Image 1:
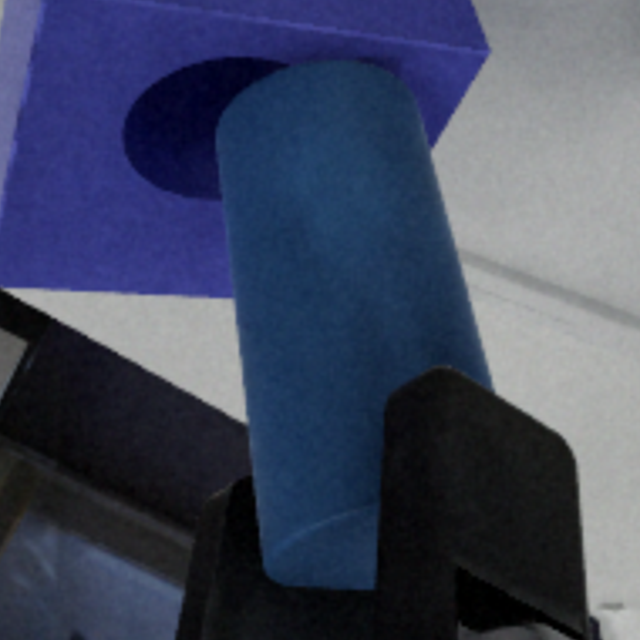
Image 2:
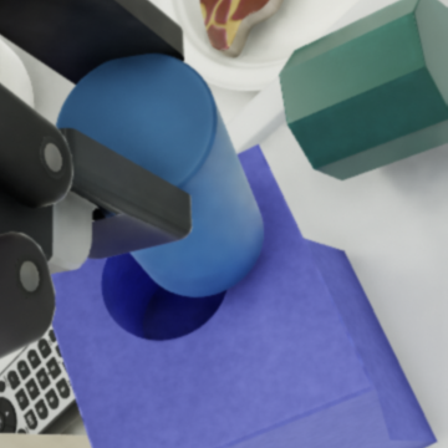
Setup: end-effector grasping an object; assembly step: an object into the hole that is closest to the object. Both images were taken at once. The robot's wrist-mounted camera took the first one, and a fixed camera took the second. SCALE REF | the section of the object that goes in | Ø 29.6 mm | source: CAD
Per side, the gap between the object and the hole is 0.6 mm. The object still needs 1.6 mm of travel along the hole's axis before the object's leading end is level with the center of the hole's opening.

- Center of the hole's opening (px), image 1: (230, 133)
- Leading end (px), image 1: (317, 126)
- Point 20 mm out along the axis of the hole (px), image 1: (246, 245)
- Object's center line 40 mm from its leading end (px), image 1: (367, 382)
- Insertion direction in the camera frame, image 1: [-0.17, -0.73, 0.66]
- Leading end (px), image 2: (199, 236)
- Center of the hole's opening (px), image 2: (163, 277)
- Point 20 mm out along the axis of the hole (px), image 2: (139, 246)
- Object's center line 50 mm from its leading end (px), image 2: (147, 148)
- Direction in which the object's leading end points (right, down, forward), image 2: [0.34, 0.28, 0.90]
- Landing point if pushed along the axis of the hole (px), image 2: (201, 239)
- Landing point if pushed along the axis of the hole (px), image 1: (315, 118)

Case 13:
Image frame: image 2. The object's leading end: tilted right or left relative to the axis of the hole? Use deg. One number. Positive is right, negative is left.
-2

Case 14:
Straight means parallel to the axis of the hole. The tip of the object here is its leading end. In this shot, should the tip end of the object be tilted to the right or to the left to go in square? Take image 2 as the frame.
It should be tilted to the right.

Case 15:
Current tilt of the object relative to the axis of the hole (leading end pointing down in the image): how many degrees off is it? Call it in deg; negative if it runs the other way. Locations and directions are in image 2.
-3

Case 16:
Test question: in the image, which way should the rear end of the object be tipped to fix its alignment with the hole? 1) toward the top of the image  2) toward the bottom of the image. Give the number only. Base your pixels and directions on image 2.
1

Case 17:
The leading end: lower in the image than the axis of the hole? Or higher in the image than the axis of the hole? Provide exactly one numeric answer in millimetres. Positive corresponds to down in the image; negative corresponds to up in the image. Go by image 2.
-8.3

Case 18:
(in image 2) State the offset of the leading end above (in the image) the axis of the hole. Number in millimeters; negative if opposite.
8.3
